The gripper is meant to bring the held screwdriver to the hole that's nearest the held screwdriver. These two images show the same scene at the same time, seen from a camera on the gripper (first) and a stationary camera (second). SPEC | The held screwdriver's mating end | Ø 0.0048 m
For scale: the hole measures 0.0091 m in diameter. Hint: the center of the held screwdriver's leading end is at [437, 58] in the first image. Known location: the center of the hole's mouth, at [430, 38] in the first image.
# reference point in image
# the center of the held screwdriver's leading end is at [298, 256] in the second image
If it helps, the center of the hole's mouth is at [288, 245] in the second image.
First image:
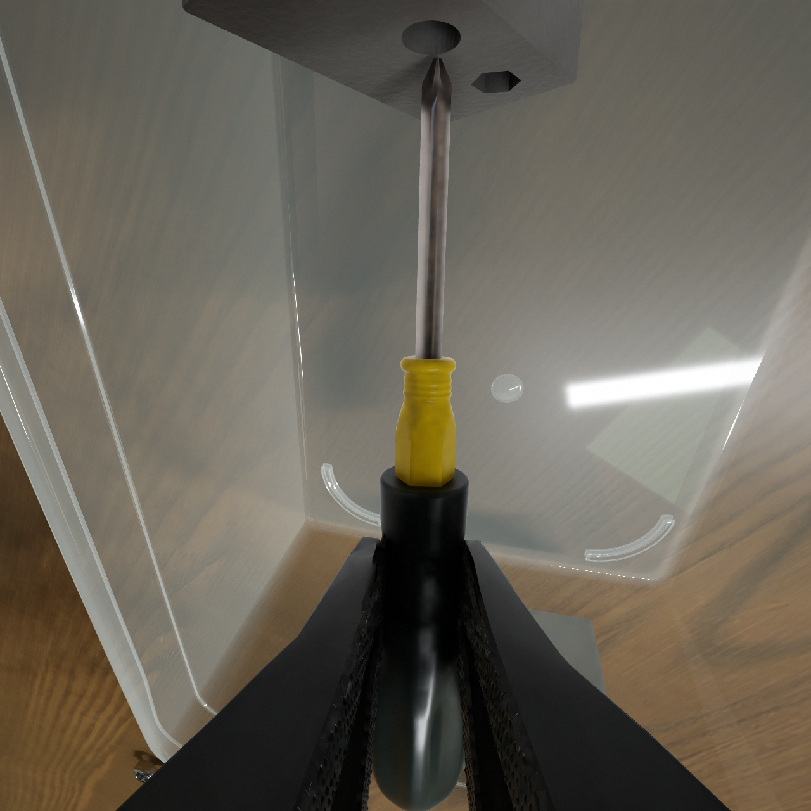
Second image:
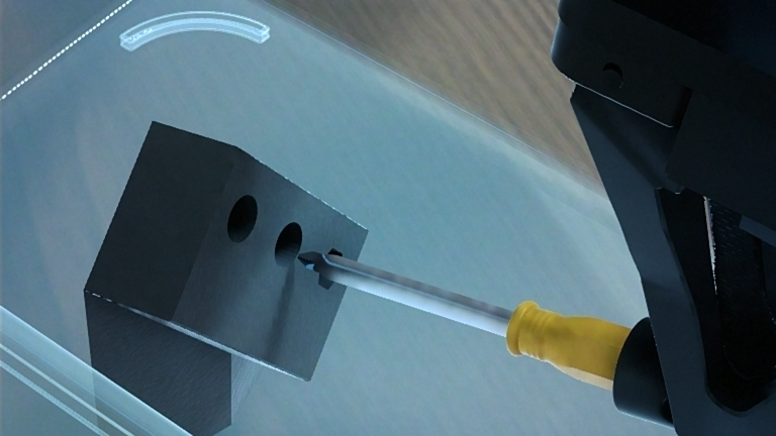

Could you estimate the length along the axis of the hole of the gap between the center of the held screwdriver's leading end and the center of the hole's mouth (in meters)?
0.0012 m

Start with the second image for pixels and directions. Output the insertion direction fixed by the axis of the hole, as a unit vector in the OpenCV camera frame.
[-0.84, -0.26, 0.47]

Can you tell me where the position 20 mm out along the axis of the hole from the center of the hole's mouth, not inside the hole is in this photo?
[376, 274]

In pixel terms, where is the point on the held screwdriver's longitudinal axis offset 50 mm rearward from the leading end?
[526, 329]

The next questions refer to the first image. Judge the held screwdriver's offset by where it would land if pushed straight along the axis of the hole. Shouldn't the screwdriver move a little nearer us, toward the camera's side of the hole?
Yes

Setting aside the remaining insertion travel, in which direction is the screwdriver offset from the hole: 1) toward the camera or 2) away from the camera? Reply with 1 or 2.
2

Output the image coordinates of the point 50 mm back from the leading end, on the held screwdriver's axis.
[428, 367]

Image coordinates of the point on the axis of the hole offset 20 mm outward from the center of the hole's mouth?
[427, 180]

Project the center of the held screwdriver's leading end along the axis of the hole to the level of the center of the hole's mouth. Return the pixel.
[437, 49]

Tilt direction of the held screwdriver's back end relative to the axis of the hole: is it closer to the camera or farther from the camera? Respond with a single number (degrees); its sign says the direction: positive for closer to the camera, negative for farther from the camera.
1

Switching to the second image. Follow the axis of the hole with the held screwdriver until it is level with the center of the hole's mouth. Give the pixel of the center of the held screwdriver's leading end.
[293, 254]

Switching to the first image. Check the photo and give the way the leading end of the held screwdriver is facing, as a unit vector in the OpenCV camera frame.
[0.02, -0.98, -0.21]
